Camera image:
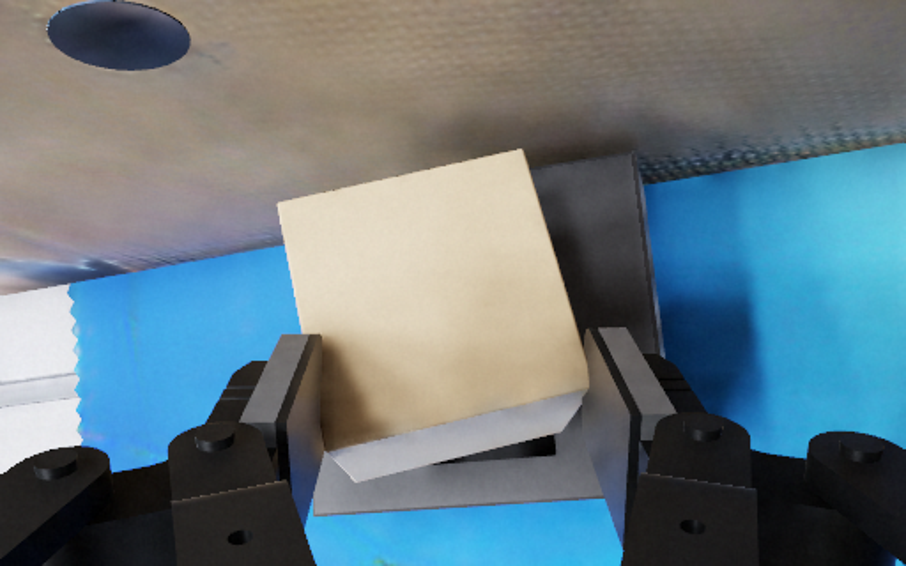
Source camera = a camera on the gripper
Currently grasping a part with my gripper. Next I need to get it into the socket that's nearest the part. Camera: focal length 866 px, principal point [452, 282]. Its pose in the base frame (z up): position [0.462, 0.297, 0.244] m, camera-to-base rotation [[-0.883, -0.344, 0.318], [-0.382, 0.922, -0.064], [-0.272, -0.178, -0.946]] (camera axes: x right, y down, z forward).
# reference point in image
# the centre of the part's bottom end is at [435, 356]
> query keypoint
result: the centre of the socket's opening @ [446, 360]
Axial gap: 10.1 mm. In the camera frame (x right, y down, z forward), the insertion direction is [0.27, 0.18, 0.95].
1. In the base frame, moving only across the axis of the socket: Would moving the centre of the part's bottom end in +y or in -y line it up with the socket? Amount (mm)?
0 mm

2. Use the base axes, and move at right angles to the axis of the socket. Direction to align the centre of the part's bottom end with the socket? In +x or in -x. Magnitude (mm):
0 mm

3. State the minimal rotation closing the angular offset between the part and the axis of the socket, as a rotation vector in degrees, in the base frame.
[-14, 11, 0]

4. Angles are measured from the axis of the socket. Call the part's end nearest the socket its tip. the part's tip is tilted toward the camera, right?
no

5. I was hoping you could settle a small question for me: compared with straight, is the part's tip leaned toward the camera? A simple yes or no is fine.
No

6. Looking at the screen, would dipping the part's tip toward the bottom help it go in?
No

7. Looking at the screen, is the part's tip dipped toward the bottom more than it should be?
Yes

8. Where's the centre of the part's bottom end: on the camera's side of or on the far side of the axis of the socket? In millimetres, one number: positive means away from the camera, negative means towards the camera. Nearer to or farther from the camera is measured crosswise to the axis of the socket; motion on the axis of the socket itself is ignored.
0

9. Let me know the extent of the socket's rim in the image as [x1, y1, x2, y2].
[347, 248, 556, 470]

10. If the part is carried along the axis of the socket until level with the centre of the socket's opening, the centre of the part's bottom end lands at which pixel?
[447, 360]

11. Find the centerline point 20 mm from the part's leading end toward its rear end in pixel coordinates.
[433, 333]

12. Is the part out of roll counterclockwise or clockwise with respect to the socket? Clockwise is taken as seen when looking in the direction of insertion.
counterclockwise

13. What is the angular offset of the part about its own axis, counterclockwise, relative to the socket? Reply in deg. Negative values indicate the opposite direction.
+10

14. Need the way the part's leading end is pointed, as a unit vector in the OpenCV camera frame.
[0.00, 0.33, 0.95]

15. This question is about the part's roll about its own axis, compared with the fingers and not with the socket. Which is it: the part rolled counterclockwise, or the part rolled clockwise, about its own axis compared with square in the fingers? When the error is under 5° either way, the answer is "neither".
counterclockwise
